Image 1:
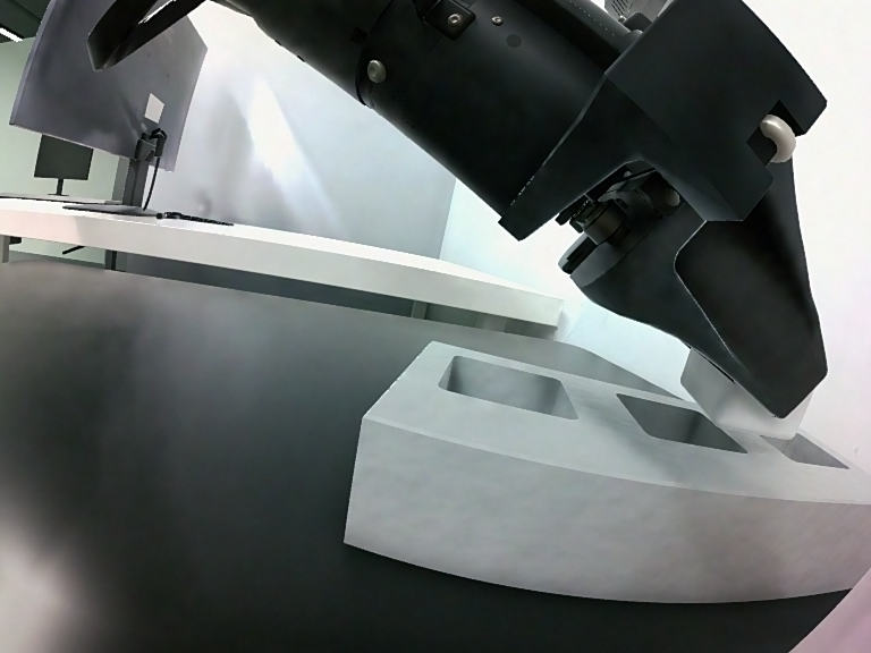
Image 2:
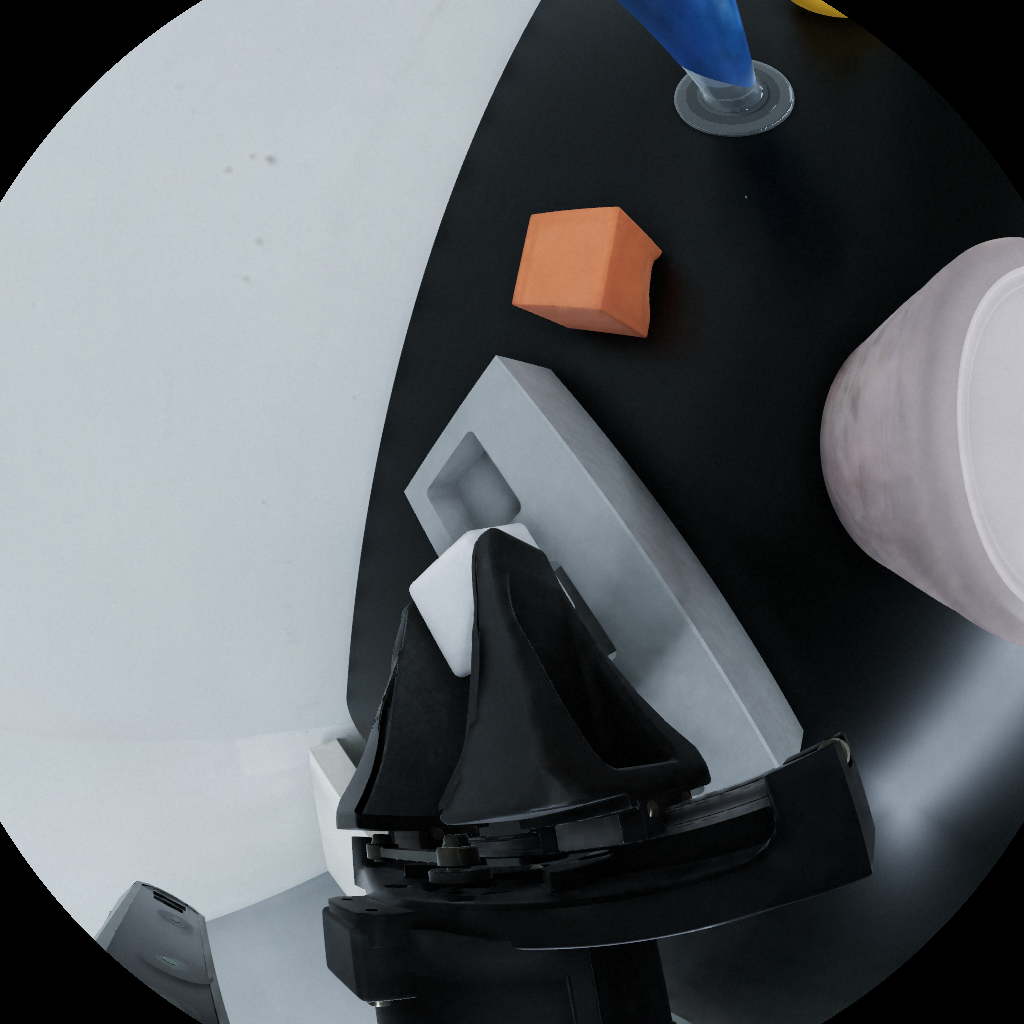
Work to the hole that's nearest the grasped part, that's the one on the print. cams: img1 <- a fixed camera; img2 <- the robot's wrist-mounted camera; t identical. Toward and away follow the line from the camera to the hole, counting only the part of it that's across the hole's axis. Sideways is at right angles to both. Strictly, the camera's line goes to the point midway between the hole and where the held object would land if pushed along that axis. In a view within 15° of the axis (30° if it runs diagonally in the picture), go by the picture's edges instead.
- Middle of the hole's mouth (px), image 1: [678, 421]
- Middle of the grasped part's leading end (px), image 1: [733, 412]
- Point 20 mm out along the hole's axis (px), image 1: [699, 360]
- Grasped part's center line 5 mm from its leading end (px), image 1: [739, 398]
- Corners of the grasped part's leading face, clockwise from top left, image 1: [676, 384], [747, 400], [792, 444], [713, 429]
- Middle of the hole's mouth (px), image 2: [550, 631]
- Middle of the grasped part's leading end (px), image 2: [516, 590]
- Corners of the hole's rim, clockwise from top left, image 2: [492, 610], [555, 556], [620, 655], [544, 694]
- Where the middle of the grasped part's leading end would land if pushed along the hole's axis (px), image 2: [531, 584]
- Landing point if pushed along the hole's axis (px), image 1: [724, 434]
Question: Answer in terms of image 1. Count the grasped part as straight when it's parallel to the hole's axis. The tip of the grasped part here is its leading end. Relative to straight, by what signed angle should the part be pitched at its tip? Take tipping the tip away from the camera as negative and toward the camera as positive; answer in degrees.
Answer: +6°
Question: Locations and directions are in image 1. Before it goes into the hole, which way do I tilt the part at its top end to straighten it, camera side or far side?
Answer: Far side
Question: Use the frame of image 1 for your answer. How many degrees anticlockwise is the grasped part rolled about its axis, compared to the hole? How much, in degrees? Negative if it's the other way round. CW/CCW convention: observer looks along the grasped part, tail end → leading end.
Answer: -2
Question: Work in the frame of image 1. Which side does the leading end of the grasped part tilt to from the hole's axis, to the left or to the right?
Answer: Left
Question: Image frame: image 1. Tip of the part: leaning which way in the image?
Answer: Left
